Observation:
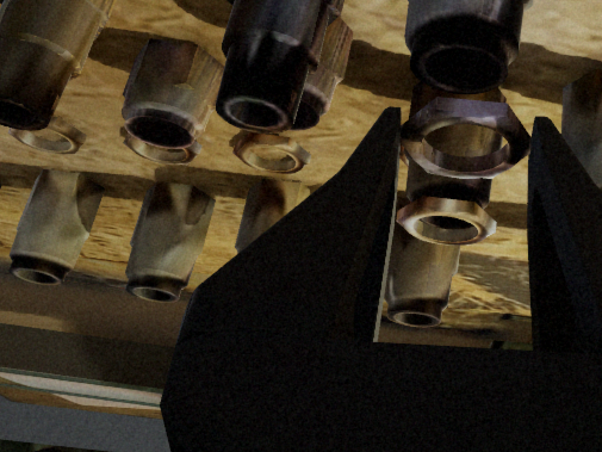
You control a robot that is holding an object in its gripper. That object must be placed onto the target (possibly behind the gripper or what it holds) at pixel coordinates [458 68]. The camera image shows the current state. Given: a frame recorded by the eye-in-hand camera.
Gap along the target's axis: 10.8 mm
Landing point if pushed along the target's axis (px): (470, 90)
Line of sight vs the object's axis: 57 deg

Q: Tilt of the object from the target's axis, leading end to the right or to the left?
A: Left

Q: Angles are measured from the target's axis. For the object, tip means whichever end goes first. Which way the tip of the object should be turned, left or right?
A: It should be turned to the right.

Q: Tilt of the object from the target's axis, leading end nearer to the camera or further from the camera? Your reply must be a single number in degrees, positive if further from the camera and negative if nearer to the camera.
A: 5
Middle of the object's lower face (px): (466, 133)
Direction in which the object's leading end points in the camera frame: [0.04, -0.80, 0.60]

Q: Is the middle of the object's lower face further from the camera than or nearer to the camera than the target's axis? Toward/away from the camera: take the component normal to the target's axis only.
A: Further

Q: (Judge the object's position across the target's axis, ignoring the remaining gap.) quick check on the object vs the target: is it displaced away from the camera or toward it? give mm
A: away from the camera, 8.5 mm
